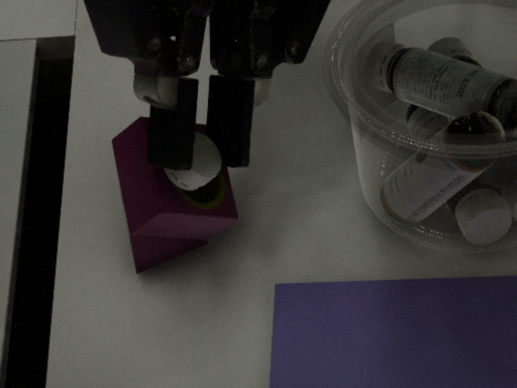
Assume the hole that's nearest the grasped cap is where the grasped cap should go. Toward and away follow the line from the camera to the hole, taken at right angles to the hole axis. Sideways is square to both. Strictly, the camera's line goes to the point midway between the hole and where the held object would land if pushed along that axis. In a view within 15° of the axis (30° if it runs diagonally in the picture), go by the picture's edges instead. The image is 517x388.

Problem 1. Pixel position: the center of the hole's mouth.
(198, 178)

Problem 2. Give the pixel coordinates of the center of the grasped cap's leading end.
(182, 168)

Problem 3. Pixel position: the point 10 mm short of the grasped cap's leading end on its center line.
(196, 157)

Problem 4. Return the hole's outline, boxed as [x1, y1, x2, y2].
[175, 154, 220, 203]

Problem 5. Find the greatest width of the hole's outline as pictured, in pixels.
54

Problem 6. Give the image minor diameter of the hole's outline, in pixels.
38

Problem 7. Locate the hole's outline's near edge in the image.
(182, 190)

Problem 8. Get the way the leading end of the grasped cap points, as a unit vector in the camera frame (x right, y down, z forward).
[-0.61, 0.43, 0.67]

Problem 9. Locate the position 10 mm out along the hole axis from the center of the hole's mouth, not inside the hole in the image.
(211, 168)

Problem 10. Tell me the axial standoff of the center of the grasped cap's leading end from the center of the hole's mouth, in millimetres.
5

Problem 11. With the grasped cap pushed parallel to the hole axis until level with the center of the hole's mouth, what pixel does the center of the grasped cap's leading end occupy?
(175, 173)

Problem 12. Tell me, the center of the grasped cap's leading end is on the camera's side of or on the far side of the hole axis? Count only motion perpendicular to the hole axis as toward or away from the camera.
Camera's side

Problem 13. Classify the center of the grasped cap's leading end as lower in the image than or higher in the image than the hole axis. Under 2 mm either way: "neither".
Higher

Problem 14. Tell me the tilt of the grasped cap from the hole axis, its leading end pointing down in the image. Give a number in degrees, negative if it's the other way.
0

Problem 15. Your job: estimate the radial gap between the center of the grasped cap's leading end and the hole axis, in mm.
12
